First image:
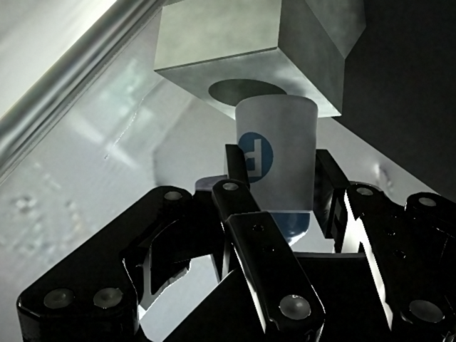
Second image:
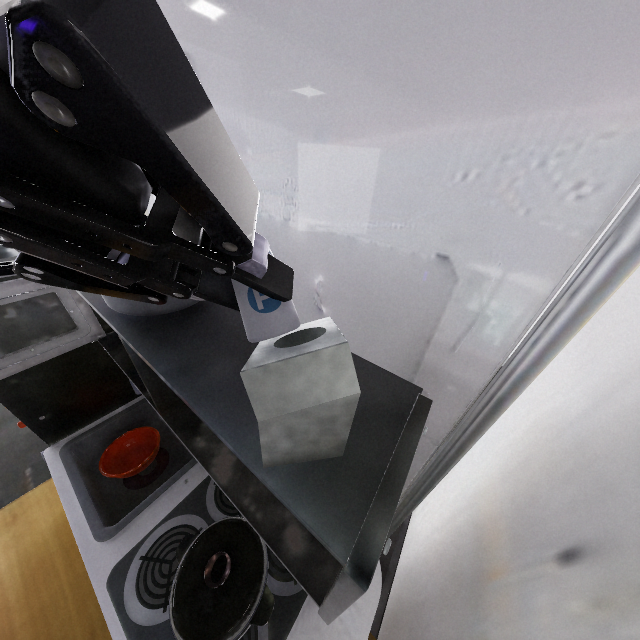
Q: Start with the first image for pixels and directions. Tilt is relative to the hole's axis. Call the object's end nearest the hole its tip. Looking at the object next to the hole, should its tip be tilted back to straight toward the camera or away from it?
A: Its tip should be tilted back away from the camera.
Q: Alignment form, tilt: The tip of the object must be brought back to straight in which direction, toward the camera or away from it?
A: The tip must be brought back 5° away from the camera.
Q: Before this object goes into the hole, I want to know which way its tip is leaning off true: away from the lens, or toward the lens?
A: Toward the lens
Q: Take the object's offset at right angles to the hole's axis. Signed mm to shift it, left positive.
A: 13 mm
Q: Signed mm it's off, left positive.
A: -13 mm
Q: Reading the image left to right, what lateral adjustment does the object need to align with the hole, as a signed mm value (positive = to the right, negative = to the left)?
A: -13 mm
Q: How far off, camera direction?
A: 7 mm too close to the camera.
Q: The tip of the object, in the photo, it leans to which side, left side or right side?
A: left
